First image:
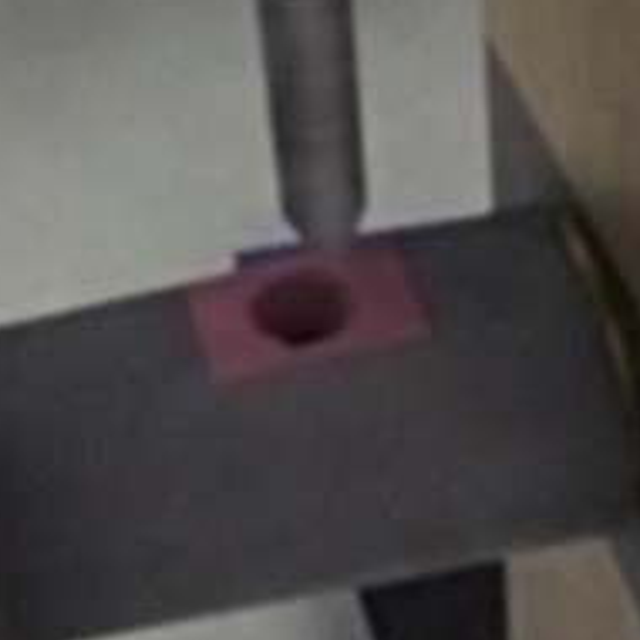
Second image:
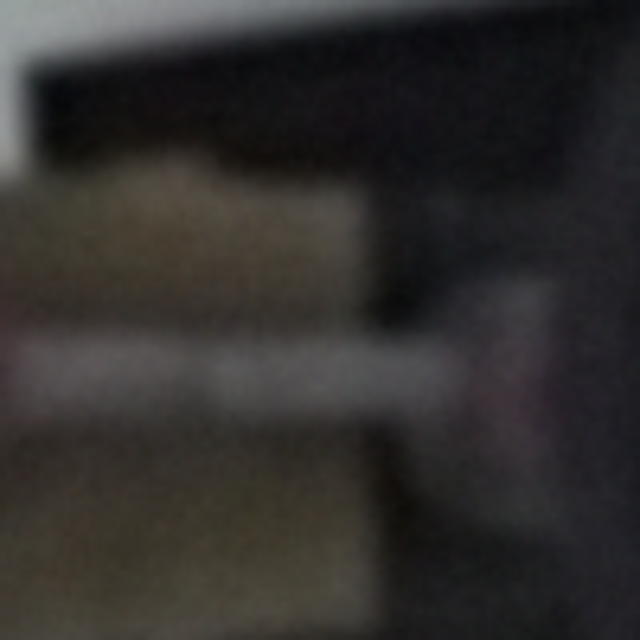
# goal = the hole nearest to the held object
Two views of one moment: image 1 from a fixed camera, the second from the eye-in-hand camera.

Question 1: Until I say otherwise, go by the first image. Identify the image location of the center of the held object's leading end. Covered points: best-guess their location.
(326, 239)
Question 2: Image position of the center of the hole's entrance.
(302, 306)
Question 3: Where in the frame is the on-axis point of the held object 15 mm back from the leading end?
(311, 79)
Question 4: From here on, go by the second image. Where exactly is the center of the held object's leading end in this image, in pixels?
(465, 376)
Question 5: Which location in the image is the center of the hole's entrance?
(547, 405)
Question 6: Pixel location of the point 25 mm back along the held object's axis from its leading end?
(265, 377)
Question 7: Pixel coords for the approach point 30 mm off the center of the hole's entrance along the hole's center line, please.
(321, 412)
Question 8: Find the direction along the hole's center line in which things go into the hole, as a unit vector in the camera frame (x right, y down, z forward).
[0.60, -0.08, 0.79]
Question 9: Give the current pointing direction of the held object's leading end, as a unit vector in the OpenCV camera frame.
[0.62, -0.07, 0.78]
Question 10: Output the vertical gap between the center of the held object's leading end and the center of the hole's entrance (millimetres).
9.4
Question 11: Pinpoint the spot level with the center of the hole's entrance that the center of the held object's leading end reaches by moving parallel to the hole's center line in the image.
(531, 376)
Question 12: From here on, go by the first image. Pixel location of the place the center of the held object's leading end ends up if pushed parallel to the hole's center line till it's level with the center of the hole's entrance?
(338, 328)
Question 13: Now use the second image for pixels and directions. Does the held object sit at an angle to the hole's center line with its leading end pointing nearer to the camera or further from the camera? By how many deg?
1° nearer
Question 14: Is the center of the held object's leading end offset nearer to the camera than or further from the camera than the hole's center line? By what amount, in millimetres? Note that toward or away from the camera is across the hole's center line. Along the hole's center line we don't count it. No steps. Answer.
2.0 mm further
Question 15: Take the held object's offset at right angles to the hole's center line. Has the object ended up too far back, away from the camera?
Yes
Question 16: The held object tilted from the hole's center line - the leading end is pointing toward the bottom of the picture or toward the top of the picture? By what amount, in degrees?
1° down
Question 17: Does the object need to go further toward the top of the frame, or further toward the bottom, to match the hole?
Further toward the bottom
